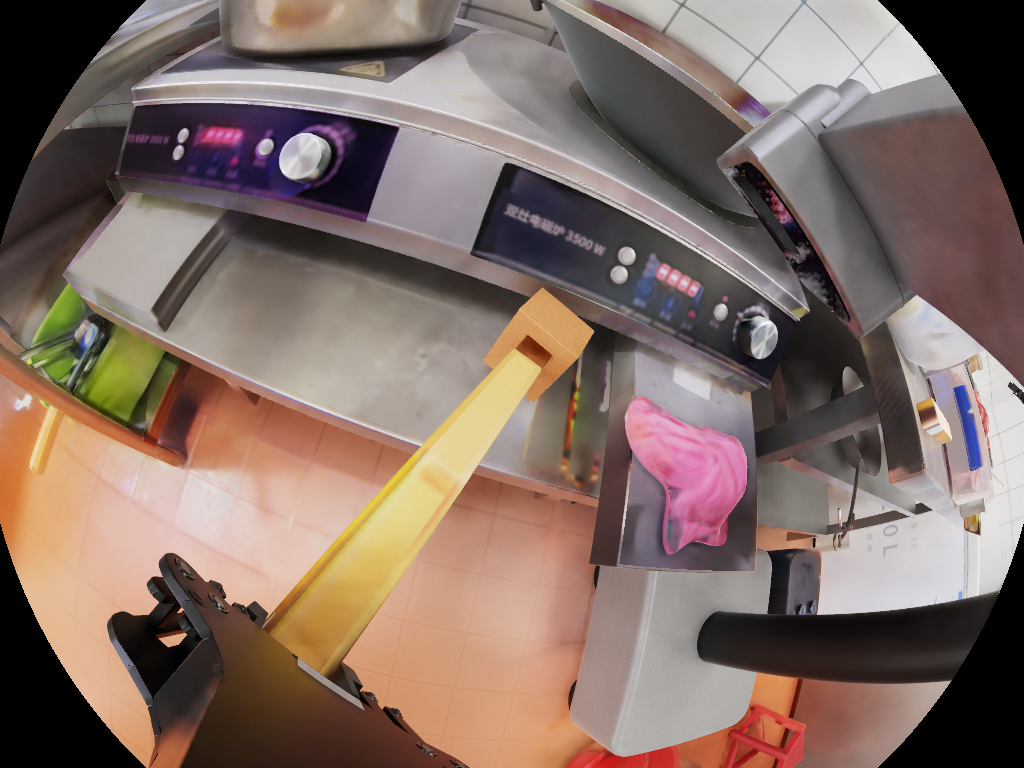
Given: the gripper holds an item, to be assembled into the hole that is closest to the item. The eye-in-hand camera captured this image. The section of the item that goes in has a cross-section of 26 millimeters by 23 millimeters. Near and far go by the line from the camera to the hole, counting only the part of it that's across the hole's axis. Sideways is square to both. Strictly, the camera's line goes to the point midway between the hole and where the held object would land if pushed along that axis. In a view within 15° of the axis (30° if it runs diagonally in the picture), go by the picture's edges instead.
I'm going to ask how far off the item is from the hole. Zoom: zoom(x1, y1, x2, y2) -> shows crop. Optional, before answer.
zoom(430, 280, 590, 440)
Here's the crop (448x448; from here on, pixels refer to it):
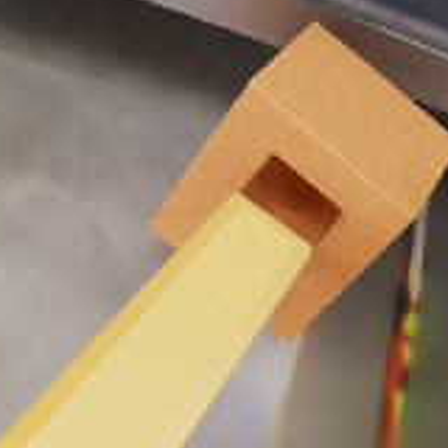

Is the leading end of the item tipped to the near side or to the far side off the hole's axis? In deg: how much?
Far side, 4°

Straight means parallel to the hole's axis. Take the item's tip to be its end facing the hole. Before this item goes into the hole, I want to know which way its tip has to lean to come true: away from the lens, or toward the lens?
Toward the lens

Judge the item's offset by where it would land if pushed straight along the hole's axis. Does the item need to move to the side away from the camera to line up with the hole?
Yes

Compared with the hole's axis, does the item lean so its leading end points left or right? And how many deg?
0°

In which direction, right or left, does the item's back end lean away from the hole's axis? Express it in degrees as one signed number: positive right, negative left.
0

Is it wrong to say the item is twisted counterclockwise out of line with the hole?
No
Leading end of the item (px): [255, 246]
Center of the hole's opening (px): [287, 210]
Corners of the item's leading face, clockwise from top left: [235, 187], [316, 244], [274, 301], [198, 247]
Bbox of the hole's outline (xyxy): [228, 150, 350, 266]
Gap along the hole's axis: 20.8 mm
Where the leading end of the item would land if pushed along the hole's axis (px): [288, 205]
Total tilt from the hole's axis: 4°
